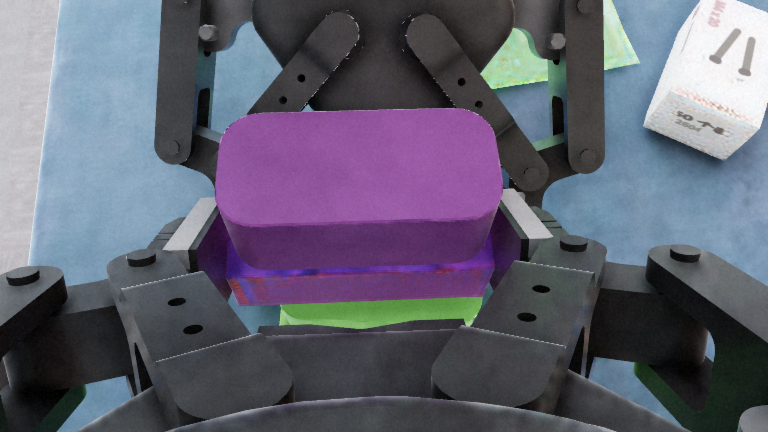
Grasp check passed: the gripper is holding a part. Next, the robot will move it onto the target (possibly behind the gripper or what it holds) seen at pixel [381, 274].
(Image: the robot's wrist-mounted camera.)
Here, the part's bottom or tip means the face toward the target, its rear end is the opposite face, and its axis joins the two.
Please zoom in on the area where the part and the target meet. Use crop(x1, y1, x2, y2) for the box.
crop(120, 10, 530, 420)
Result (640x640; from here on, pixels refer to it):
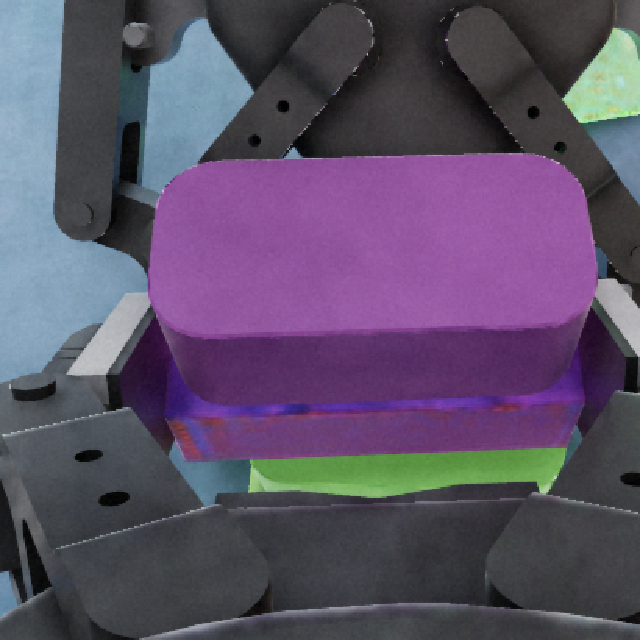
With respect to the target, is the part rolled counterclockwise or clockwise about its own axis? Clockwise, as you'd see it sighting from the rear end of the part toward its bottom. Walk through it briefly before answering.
Across its bottom, its midline runs from (190, 376) to (558, 364)
Matched to the target, that would run from (191, 364) to (559, 377)
So it's rolled about 4° counterclockwise
Answer: Counterclockwise
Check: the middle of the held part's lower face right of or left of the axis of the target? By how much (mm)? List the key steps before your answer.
Bottom at (375, 370), target at (407, 412)
Gap along the axis ≈ 18.2 mm
Pushed straight on, it lands at (377, 403)
Its miss has a component of 30.5 px left
Scale that way ≈ 5.24 px/mm
Offset = 30.5 / 5.24 = 5.8 mm
Answer: Left, 5.8 mm
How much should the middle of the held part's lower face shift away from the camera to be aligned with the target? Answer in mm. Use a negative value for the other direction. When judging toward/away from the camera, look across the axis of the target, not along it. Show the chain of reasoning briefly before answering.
Bottom at (375, 370), target at (407, 412)
Gap along the axis ≈ 18.2 mm
Pushed straight on, it lands at (377, 403)
Its miss has a component of 9.8 px away from the camera
Scale that way ≈ 5.01 px/mm
Offset = 9.8 / 5.01 = 2.0 mm
Answer: -2.0
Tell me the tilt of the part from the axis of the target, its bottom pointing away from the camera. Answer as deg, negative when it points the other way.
-6
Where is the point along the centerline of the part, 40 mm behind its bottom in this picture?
(372, 245)
